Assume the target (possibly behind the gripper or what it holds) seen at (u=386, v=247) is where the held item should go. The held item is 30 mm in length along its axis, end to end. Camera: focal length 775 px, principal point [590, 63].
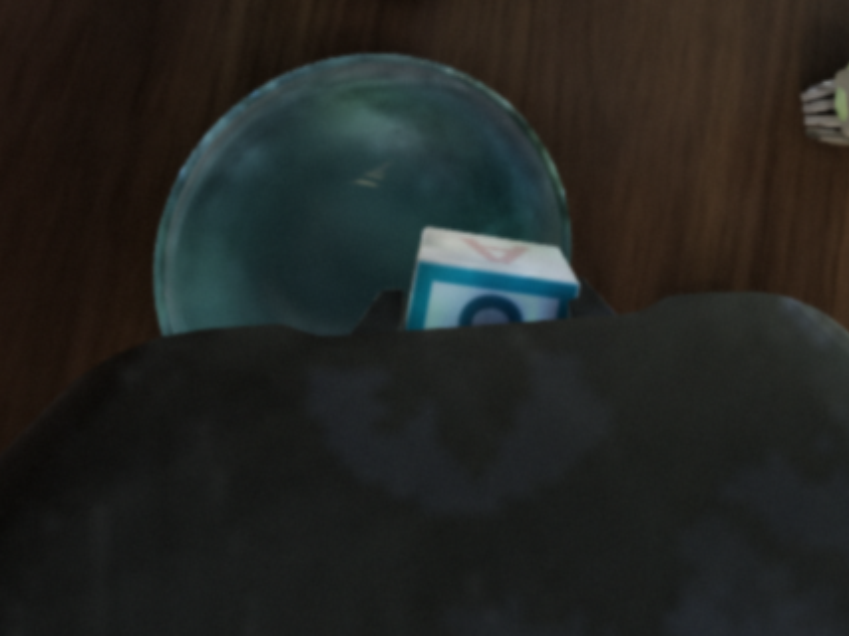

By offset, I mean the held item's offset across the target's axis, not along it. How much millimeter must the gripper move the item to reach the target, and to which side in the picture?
18 mm to the left
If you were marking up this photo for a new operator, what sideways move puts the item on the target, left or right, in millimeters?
Left, 18 mm
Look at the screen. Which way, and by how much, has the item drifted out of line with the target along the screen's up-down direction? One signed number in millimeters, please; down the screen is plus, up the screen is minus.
+12 mm
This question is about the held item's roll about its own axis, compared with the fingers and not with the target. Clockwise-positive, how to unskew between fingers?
-12°
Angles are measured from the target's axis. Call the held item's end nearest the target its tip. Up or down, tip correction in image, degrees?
Down 14°
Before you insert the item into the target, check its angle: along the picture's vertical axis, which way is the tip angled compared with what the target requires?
Up
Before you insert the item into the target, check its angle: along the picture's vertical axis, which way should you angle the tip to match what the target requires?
Down
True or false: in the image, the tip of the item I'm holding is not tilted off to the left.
True
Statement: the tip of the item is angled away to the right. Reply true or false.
true
